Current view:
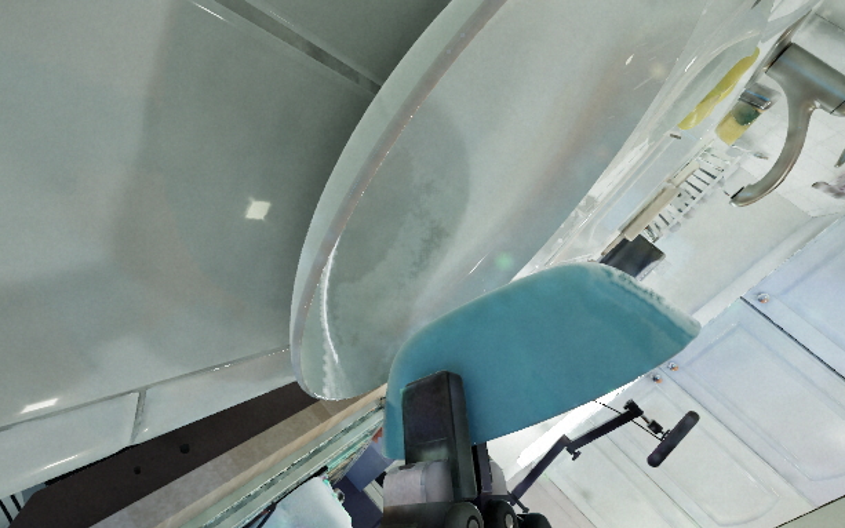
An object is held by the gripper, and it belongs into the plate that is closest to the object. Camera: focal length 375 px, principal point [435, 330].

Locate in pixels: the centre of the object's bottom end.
[487, 298]

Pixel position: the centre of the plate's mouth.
[505, 230]

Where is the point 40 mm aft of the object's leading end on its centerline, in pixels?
[522, 375]

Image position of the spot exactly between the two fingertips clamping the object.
[439, 380]

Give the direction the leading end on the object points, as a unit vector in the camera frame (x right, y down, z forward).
[-0.40, -0.91, 0.07]

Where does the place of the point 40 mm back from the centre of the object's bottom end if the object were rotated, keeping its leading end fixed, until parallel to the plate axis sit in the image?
[550, 357]

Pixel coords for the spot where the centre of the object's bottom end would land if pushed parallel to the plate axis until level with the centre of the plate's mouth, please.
[467, 278]

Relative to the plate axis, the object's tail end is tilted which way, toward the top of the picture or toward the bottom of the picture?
down

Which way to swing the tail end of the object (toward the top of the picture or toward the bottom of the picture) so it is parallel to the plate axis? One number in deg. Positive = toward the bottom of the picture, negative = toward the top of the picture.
-22

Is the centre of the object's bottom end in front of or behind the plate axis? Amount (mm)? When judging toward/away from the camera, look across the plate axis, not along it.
Unclear from this view: somewhere between 2.0 mm behind and 12.0 mm behind. I'd look again from closer, or from another side.

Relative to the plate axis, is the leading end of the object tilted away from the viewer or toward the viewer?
toward

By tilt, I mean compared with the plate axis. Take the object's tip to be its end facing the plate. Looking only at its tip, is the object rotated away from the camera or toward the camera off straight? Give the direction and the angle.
Toward the camera, 2°
